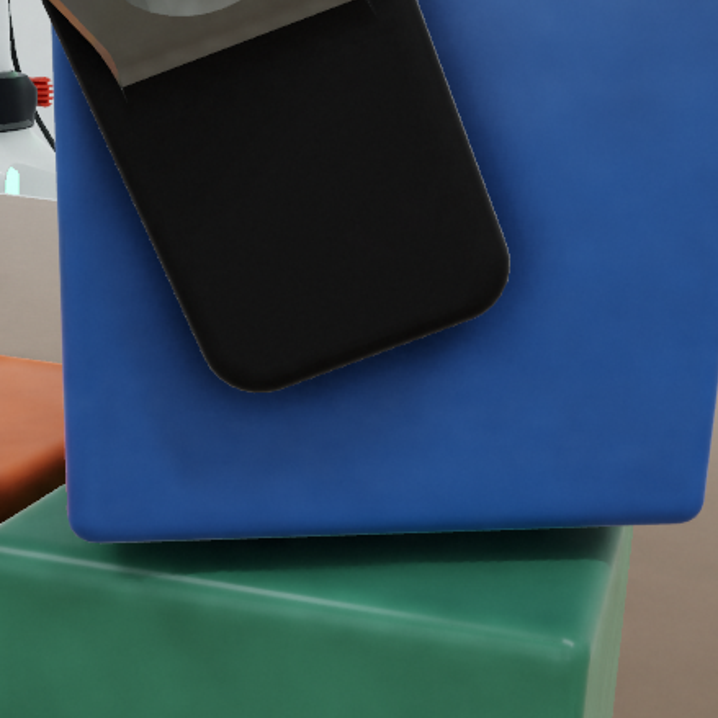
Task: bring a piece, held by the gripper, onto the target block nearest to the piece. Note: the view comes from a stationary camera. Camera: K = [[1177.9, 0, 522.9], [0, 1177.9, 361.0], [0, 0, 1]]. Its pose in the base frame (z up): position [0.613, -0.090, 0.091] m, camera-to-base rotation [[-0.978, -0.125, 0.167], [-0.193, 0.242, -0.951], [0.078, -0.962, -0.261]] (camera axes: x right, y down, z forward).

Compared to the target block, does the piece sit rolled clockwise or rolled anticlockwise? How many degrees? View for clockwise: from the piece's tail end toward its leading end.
anticlockwise, 24°

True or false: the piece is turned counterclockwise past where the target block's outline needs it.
True

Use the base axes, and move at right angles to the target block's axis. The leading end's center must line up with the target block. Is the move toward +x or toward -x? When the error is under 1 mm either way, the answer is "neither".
neither

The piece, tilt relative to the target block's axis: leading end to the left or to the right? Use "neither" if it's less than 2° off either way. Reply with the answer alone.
neither

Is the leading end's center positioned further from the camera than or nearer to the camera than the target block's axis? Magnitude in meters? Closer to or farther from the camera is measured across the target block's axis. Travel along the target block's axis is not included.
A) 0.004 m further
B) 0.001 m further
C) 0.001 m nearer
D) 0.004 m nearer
A

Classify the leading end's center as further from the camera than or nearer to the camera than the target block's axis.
further

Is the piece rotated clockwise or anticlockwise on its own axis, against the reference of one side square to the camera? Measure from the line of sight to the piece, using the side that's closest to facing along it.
anticlockwise

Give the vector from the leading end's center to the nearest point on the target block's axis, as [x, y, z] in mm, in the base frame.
[-0.4, 4.0, 0.0]

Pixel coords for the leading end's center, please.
(370, 435)

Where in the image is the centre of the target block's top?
(360, 476)

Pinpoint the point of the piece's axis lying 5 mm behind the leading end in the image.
(372, 385)

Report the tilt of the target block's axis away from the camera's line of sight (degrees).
69°

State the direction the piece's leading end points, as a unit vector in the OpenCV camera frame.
[-0.07, 0.96, 0.26]

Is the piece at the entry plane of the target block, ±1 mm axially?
no

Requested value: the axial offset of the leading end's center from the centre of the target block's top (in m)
0.003 m

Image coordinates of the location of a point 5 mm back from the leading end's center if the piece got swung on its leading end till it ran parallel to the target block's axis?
(372, 385)

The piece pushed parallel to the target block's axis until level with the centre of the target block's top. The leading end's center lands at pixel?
(369, 462)
